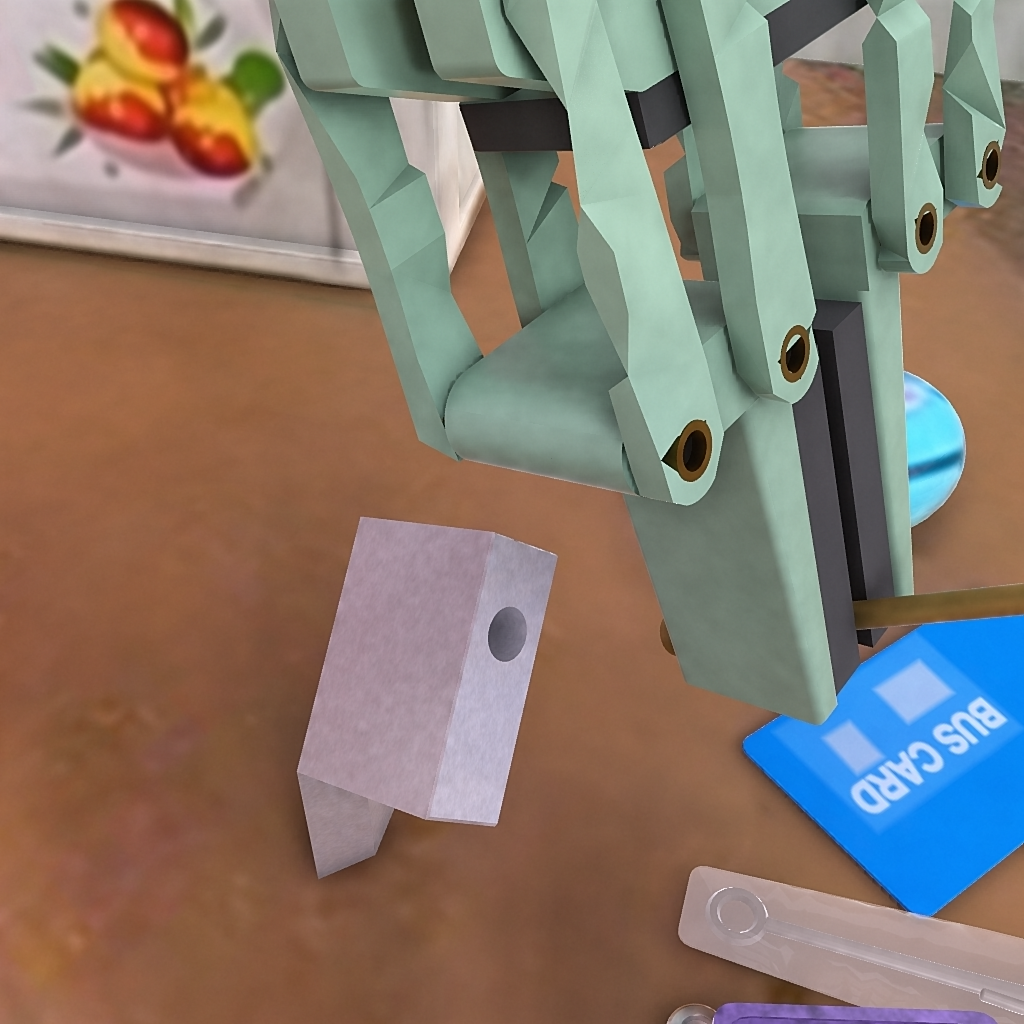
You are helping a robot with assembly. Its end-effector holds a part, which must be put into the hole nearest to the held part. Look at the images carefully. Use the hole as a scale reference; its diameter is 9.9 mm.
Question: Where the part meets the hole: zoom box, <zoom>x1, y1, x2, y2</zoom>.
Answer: <zoom>410, 450, 740, 780</zoom>
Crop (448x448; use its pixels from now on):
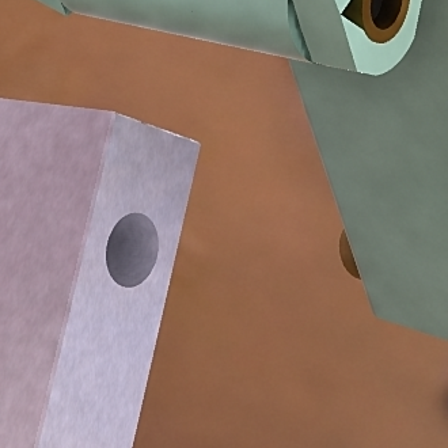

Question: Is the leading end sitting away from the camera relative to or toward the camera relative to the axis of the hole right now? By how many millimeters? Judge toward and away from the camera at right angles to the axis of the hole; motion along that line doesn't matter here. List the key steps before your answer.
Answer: Leading end at (361,248), hole at (132,250)
Gap along the axis ≈ 35.1 mm
Pushed straight in, it lands at (145,211)
Its miss has a component of 5.9 px away from the camera
Scale that way ≈ 5.22 px/mm
Offset = 5.9 / 5.22 = 1.1 mm
Answer: 1.1 mm away

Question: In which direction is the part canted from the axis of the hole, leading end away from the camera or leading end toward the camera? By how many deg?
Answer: 12 degrees away

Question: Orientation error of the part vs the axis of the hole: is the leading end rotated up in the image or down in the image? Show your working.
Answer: Leading end at (361,248)
10 mm back along its center line: (424,242)
If it were straight, that would be at (433,261)
The difference has a component of 16.4 px up in the image
At about 8.93 px/mm, that's 16.4 / 8.93 = 1.8 mm
Its back end leans asin(1.8 / 10) = 10° that way, so its leading end points down in the image
Answer: Down
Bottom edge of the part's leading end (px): (360,279)
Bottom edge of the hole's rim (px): (125,287)
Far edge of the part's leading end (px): (384,252)
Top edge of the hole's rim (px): (139,212)
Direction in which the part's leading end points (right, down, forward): [-0.59, 0.15, 0.79]
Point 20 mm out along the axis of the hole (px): (249,273)
